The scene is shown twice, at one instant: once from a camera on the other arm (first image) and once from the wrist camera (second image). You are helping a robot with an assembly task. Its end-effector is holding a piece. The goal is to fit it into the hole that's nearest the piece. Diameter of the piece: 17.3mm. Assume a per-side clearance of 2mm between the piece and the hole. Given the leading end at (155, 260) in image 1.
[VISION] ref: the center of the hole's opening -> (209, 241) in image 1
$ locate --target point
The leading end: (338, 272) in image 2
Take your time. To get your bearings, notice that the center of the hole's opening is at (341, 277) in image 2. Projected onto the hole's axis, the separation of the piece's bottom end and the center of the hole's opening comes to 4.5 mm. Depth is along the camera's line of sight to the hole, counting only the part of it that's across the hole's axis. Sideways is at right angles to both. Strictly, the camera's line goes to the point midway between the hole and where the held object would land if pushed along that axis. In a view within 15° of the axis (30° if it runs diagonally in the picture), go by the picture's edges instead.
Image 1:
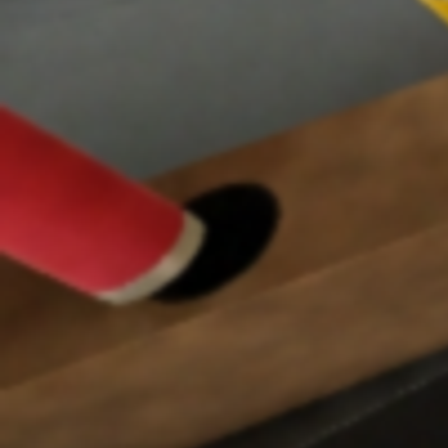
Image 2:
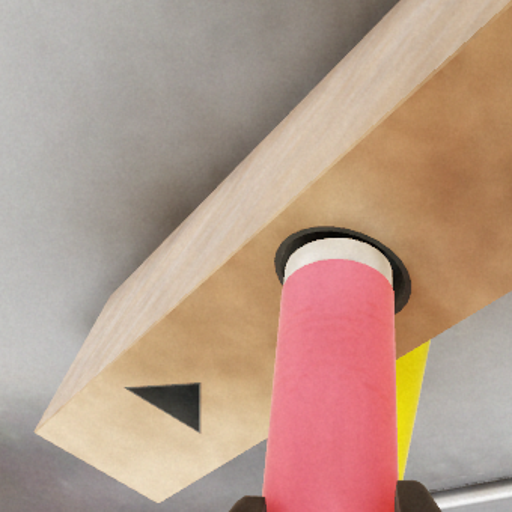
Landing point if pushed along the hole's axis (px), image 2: (345, 251)

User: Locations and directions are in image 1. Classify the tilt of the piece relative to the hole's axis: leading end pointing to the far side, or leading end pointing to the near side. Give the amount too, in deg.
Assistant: Near side, 12 degrees

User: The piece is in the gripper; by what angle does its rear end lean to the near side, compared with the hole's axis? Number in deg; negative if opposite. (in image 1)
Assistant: -12
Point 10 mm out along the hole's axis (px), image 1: (170, 221)

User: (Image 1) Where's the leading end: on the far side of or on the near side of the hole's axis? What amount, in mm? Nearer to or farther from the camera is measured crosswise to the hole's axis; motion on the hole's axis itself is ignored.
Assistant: Far side, 1.3 mm

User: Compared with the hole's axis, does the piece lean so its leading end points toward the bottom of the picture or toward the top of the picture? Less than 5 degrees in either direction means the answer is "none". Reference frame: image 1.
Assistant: none
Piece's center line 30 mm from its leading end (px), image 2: (332, 444)
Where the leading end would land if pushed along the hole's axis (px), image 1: (174, 268)
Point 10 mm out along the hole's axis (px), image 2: (327, 323)
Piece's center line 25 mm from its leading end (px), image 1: (31, 194)

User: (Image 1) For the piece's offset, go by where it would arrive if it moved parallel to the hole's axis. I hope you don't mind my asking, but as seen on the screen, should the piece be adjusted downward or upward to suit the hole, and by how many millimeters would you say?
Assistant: Upward, 6.2 mm

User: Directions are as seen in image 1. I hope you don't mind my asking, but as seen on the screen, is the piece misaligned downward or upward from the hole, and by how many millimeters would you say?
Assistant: Downward, 6.2 mm
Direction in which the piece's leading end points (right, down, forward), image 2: [0.03, -0.66, 0.75]
